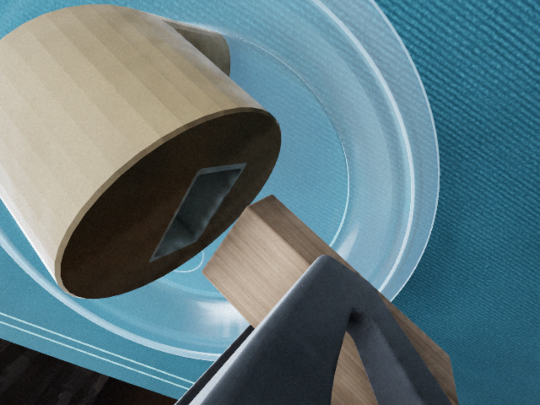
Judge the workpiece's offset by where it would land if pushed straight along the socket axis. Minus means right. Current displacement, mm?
-4.0 mm
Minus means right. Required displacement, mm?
4.0 mm
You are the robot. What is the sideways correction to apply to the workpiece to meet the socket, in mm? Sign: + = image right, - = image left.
-4.0 mm
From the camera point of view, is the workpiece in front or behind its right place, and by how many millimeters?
Behind, 6.5 mm
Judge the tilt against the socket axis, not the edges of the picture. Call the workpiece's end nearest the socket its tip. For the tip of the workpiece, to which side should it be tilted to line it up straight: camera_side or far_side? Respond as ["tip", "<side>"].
["tip", "far_side"]
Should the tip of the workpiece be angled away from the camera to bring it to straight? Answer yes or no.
yes
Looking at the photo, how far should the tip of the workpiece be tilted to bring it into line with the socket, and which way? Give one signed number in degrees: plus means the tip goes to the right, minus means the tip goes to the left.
3°
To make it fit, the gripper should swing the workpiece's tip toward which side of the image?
Right
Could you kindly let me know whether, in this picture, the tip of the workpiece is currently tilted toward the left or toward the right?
The tip is tilted toward the left.
